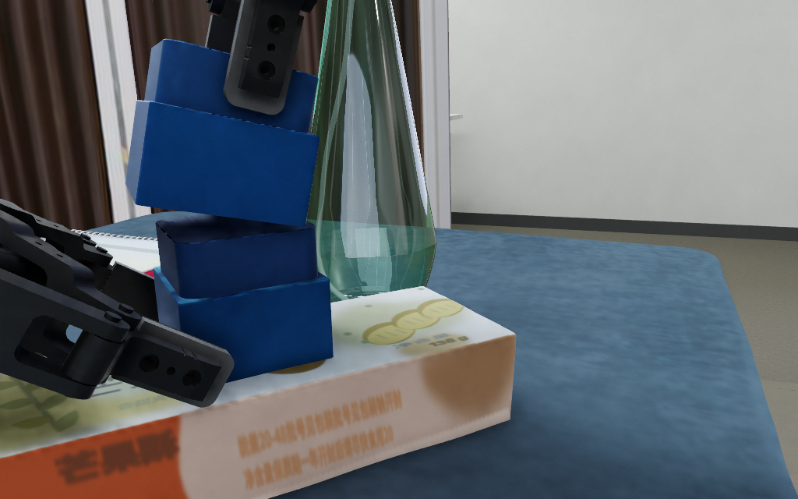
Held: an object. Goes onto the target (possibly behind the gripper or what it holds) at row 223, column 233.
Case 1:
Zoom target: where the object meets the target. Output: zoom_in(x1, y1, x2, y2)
zoom_in(10, 10, 410, 410)
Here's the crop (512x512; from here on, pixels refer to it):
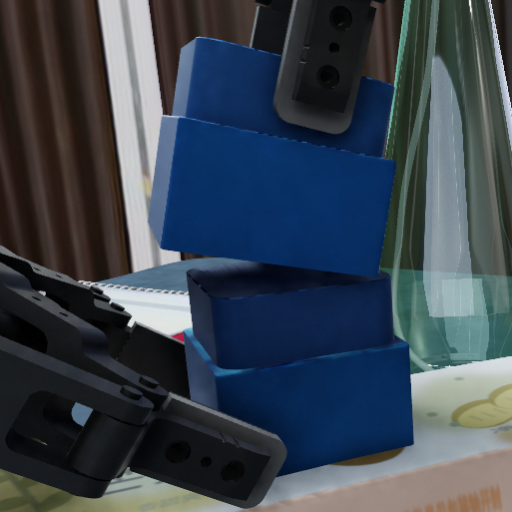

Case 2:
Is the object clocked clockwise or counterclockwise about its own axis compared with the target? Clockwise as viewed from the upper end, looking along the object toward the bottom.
Clockwise

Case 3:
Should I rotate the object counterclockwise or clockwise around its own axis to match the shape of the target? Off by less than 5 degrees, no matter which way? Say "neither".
neither

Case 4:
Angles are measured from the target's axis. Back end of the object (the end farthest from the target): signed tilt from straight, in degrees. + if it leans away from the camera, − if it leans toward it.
2°

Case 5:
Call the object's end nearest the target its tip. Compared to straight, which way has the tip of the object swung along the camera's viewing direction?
Toward the camera

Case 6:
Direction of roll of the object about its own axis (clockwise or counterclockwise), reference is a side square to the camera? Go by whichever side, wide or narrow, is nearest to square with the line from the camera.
Counterclockwise

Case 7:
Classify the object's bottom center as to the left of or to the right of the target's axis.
Left

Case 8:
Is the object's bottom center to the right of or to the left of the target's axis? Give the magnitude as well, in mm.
Left, 9 mm

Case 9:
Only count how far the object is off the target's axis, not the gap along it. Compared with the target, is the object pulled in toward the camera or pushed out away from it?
Pulled in
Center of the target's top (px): [286, 272]
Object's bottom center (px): [258, 248]
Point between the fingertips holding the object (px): [288, 115]
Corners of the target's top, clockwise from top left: [181, 268], [340, 251], [399, 277], [213, 301]
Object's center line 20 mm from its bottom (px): [267, 188]
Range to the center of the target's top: 28.3 cm
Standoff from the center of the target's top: 10 mm
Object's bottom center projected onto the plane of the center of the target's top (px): [260, 278]
